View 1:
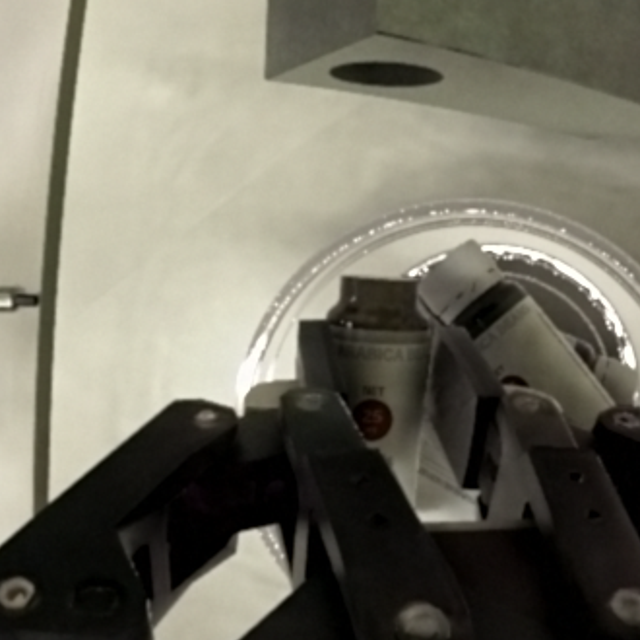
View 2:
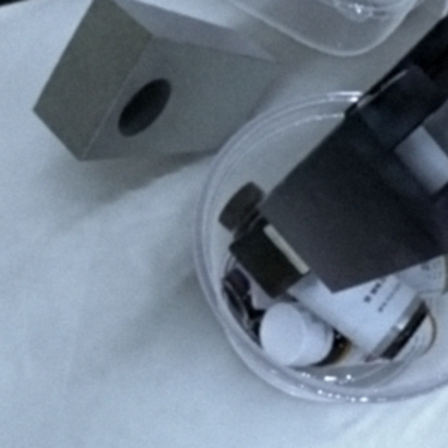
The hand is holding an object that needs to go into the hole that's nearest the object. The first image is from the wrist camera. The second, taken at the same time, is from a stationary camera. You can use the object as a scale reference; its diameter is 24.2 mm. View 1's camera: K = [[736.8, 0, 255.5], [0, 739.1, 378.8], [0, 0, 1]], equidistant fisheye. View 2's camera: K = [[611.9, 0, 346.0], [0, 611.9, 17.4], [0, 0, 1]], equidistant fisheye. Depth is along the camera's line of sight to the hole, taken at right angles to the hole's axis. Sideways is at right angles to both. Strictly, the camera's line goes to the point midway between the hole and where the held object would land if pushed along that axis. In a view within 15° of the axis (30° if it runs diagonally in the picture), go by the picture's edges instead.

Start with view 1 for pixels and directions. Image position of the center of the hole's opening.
[386, 75]
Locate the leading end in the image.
[380, 277]
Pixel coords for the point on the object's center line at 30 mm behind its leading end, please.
[371, 406]
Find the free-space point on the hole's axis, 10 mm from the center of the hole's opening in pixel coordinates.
[385, 119]
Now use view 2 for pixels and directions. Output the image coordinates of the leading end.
[236, 202]
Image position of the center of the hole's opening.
[145, 108]
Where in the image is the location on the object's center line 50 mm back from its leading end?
[358, 298]
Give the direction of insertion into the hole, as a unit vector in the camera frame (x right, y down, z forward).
[-0.79, -0.54, 0.30]
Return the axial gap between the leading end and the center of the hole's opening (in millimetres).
44.8 mm
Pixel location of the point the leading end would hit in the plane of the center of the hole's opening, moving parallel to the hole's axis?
[143, 121]
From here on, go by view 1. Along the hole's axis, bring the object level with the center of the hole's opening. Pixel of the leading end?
[387, 82]
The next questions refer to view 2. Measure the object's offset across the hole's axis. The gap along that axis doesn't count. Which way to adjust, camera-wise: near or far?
Near.
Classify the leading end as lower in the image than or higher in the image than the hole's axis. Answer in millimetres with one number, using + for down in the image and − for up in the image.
3.9
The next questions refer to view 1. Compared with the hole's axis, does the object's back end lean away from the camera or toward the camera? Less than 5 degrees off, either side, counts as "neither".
neither
